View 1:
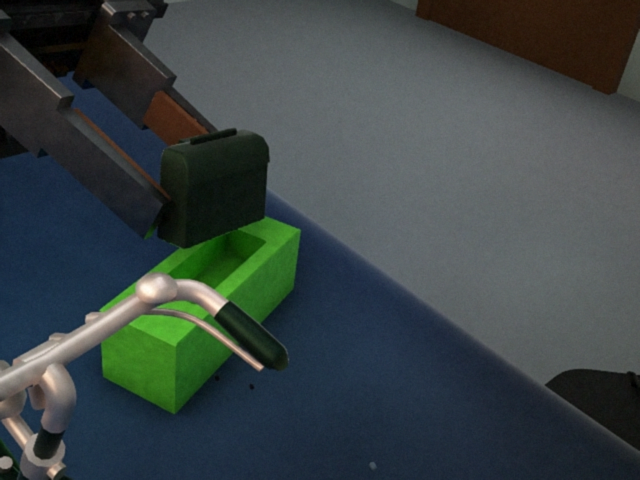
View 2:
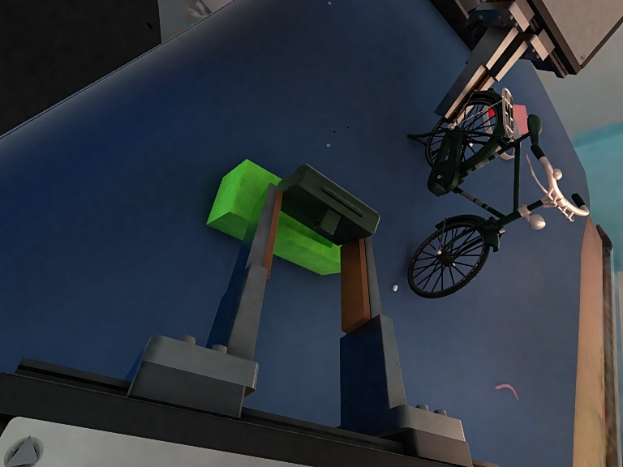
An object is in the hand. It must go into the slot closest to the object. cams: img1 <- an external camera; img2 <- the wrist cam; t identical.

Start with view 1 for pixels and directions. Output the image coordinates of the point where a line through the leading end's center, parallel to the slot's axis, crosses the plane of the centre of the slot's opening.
(212, 255)
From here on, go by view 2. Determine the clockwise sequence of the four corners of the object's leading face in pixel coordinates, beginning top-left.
(279, 180), (347, 224), (338, 247), (267, 203)
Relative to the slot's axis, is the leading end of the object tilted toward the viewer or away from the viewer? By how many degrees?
10° away
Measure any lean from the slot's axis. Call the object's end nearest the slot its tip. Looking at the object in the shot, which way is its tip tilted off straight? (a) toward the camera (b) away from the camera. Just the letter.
b
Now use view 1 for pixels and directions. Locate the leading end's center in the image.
(213, 228)
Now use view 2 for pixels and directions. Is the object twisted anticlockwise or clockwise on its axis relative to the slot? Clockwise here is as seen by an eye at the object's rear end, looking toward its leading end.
clockwise
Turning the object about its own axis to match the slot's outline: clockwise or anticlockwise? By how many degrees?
9° anticlockwise
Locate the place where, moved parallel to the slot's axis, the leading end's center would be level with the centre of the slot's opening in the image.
(296, 219)
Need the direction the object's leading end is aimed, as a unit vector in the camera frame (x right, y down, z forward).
[-0.45, 0.17, 0.87]
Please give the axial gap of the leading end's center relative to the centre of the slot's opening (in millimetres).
12
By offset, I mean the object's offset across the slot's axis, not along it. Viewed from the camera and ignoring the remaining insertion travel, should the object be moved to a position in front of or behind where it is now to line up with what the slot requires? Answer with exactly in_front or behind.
behind
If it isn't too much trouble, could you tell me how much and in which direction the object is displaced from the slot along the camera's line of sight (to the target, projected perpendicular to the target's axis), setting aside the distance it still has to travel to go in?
4 mm toward the camera
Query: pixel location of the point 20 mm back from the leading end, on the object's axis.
(329, 204)
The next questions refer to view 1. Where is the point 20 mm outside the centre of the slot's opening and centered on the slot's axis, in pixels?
(215, 214)
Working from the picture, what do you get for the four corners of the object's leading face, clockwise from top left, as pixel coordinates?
(155, 238), (238, 208), (266, 219), (184, 251)
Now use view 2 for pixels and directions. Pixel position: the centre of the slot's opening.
(302, 217)
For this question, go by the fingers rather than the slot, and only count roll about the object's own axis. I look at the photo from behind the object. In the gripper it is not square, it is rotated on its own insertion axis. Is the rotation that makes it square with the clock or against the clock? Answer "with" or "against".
against
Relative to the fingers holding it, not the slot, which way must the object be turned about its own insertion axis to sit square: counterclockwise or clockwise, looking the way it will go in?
Counterclockwise
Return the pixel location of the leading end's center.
(309, 214)
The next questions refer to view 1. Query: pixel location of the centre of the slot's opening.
(213, 262)
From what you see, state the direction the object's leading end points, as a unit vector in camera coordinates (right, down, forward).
[-0.12, 0.91, 0.40]
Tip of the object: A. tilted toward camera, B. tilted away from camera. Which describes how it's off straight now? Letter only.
A
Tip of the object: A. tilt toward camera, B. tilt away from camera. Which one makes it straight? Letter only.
B
